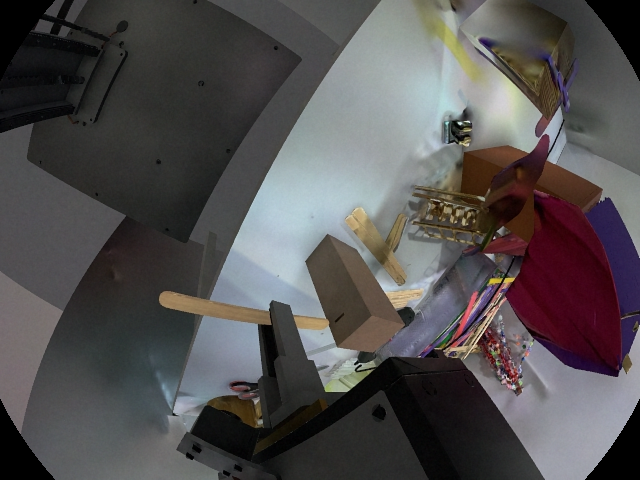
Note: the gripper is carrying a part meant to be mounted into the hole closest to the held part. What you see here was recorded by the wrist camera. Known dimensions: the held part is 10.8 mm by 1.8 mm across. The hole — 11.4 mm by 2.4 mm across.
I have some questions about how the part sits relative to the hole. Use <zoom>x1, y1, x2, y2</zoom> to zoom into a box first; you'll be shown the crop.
<zoom>270, 270, 370, 370</zoom>
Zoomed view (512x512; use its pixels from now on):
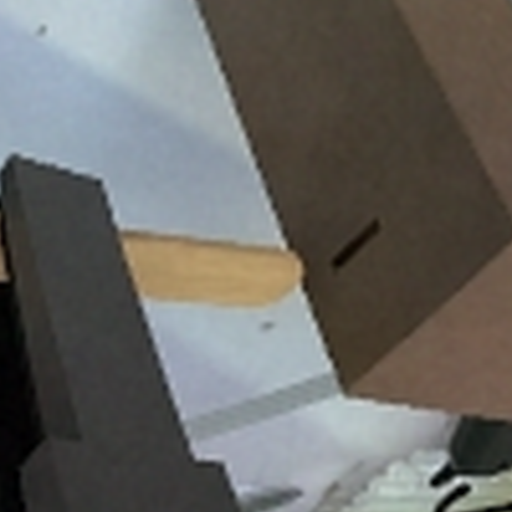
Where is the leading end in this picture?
(296, 281)
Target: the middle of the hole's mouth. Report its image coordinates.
(355, 246)
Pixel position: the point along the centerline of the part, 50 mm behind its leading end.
(12, 250)
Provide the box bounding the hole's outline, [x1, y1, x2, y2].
[328, 216, 382, 275]
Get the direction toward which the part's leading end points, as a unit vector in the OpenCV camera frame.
[0.75, 0.28, 0.59]
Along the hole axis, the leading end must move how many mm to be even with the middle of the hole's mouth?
3 mm
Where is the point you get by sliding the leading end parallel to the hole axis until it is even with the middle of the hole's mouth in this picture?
(309, 284)
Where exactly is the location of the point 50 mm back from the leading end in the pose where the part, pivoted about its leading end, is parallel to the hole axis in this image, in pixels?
(14, 203)
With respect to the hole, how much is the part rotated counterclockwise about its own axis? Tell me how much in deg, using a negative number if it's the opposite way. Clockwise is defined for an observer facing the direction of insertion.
11
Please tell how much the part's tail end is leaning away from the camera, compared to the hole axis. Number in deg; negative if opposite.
-3
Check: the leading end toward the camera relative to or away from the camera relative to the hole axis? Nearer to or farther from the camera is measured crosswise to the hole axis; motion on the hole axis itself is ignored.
Away
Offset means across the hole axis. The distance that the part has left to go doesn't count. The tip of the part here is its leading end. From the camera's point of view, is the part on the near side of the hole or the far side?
The far side.
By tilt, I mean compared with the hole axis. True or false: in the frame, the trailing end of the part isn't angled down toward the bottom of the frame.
False
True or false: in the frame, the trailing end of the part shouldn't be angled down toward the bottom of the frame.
True
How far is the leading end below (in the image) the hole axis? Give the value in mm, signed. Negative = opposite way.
7
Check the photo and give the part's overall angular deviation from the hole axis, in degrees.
7 deg
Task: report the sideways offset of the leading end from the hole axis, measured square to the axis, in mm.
11 mm
